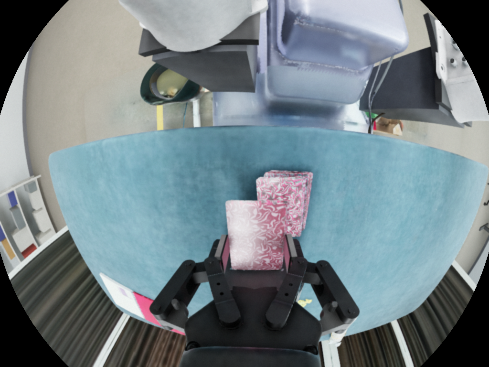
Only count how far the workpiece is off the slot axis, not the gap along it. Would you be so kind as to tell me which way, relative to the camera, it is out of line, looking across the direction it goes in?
Toward the camera
